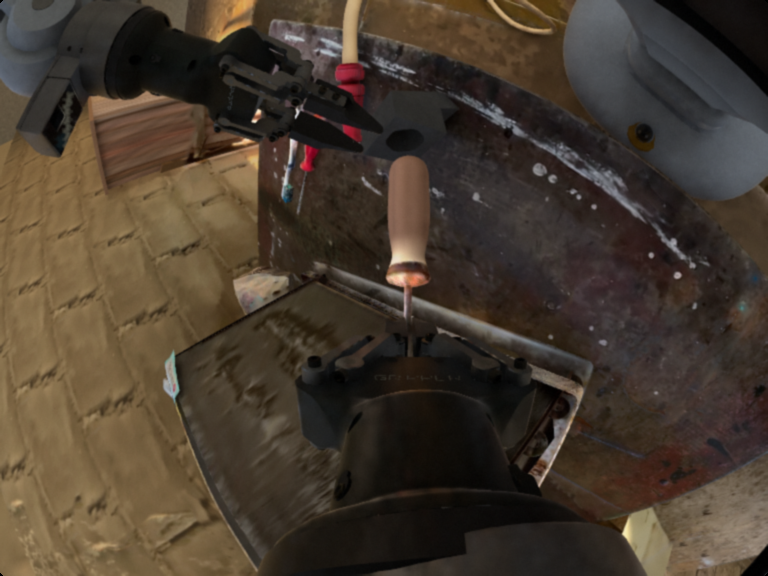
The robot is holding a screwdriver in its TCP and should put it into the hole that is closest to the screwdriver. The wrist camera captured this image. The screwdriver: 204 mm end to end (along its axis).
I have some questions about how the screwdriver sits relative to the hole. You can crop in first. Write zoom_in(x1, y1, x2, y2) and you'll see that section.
zoom_in(280, 90, 500, 310)
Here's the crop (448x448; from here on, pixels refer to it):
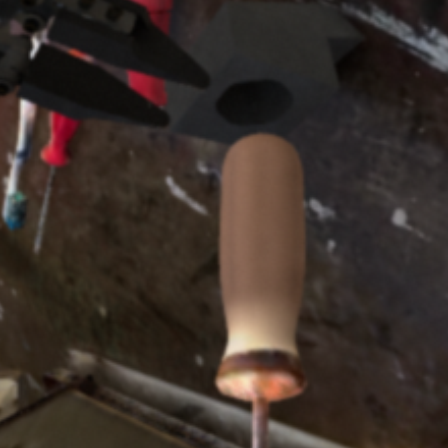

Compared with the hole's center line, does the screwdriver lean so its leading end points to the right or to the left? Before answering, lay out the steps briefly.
Leading end at (262, 146)
50 mm back along its center line: (263, 256)
If it were straight, that would be at (279, 256)
The difference has a component of 15.9 px to the left
At about 2.68 px/mm, that's 15.9 / 2.68 = 5.9 mm
Its rear end leans asin(5.9 / 50) = 7° that way, so its leading end points to the right
So: right

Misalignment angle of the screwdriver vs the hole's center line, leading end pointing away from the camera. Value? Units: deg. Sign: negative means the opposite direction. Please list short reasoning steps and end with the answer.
If it were straight, the screwdriver would be seen about 56° from end-on
It's seen about 55° from end-on
Its rear end leans 56 - 55 = 1° nearer to the camera, so its leading end points further from the camera
So: +1

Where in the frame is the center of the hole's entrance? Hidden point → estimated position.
(254, 103)

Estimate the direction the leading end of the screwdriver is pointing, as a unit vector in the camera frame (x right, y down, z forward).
[0.02, -0.97, 0.22]

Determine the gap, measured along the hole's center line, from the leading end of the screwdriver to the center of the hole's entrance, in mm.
22.6

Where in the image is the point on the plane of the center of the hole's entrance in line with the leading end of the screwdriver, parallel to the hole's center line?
(255, 103)
